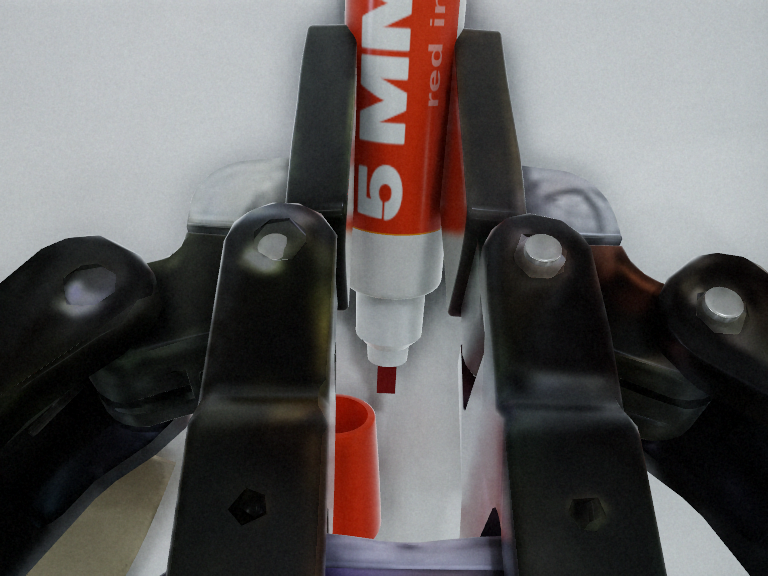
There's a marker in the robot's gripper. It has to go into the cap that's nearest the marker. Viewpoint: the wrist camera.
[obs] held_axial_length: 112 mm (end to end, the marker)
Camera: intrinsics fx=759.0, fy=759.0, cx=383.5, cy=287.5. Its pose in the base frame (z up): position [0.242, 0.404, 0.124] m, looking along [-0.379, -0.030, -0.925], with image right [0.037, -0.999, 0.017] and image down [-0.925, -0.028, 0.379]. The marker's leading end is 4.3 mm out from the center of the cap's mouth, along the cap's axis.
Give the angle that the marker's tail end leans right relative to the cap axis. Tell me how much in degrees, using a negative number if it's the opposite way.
0
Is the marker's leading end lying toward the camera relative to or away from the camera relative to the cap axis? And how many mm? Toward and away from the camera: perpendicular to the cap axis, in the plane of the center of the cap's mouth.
away, 1.7 mm
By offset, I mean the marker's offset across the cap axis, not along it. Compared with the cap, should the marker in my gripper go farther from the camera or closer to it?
It should go closer to the camera.
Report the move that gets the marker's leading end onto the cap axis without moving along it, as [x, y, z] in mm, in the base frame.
[0.0, 9.1, 1.7]
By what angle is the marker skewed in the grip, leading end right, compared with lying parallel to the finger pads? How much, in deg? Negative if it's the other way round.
0
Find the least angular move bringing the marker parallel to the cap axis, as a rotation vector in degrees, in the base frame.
[0, 0, 0]
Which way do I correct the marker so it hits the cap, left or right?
left
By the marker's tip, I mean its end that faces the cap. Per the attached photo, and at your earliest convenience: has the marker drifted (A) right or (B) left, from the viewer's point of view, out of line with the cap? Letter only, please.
A
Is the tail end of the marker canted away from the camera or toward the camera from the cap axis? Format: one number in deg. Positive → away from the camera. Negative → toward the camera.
0
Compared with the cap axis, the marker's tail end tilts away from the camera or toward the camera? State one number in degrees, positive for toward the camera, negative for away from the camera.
0
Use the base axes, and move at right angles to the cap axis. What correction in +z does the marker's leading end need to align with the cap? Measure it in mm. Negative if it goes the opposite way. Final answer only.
1.7
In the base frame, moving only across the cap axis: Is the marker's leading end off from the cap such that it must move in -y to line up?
no
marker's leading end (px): (385, 388)
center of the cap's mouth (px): (333, 414)
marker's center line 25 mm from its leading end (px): (392, 254)
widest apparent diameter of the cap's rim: 69 px
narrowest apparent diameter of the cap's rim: 37 px
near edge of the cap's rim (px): (331, 433)
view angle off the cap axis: 58°
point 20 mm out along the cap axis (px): (334, 309)
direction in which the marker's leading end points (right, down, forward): [-0.04, 0.92, 0.39]
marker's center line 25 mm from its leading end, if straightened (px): (391, 254)
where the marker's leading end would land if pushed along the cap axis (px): (384, 410)
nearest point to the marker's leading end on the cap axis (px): (333, 392)
